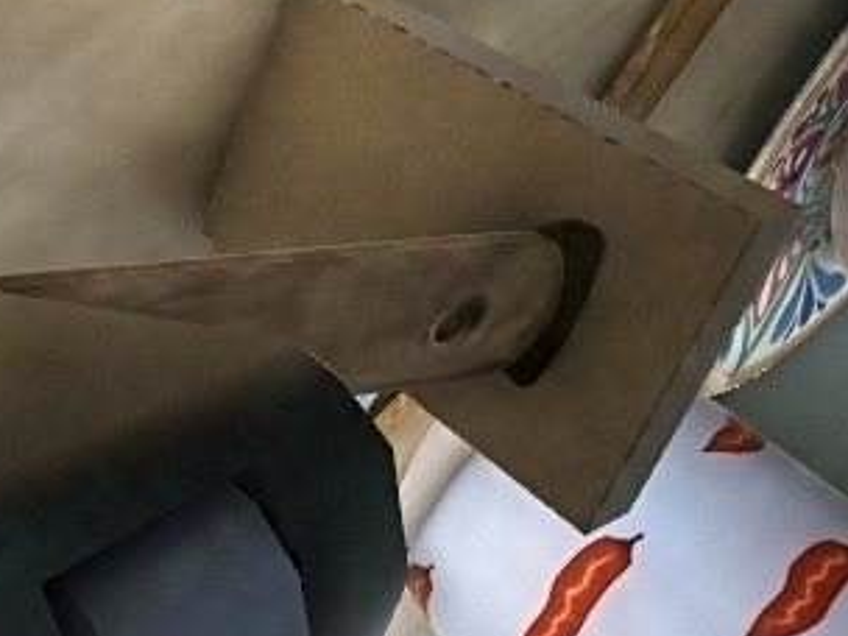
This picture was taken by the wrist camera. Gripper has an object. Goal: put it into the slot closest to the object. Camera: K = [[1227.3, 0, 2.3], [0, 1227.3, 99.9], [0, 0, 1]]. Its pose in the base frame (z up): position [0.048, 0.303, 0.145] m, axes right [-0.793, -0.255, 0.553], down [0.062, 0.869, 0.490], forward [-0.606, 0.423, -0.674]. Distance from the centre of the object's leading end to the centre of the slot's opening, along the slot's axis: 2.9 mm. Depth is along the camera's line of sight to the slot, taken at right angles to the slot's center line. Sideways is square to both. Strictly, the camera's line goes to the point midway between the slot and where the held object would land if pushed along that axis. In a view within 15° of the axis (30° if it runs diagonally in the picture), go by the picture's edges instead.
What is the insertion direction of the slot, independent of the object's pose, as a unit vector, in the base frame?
[-1.00, 0.00, 0.00]
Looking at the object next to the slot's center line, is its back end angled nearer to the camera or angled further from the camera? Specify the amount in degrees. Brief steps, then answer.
If it were straight, the object would be seen about 32° from end-on
It's seen about 39° from end-on
Its back end leans 39 - 32 = 7° further from the camera, so its leading end points nearer to the camera
Final answer: 7° further
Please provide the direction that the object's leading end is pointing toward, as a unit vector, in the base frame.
[-0.99, -0.01, 0.17]
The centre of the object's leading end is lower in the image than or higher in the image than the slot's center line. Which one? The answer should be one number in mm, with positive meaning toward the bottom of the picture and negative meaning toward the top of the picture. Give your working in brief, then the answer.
Leading end at (530, 296), slot at (537, 297)
Gap along the axis ≈ 2.9 mm
Pushed straight in, it lands at (539, 294)
Its miss has a component of 2.4 px toward the top of the picture
Scale that way ≈ 6.22 px/mm
Offset = 2.4 / 6.22 = 0.4 mm
Final answer: -0.4
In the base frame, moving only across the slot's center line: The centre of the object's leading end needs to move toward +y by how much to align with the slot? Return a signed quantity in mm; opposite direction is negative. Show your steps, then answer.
Move toward the bottom of the picture ≈ 0.4 mm, along [0.00, 0.62, 0.79]
Move further from the camera ≈ 0.6 mm, along [0.00, 0.79, -0.62]
y: 0.4 × 0.62 + 0.6 × 0.79 = 0.7 mm
Final answer: 0.7
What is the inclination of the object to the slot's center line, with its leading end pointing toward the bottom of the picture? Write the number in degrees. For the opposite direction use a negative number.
7
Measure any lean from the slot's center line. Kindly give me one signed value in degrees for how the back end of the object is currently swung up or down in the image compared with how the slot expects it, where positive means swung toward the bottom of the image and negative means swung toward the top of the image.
-7°
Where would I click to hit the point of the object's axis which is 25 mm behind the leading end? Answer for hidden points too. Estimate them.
(423, 307)
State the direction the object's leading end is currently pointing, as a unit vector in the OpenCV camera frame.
[0.88, 0.01, 0.48]
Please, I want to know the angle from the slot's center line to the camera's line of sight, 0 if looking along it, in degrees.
31
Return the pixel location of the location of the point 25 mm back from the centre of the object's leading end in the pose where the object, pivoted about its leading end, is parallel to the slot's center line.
(443, 322)
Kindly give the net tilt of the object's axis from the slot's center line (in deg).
10
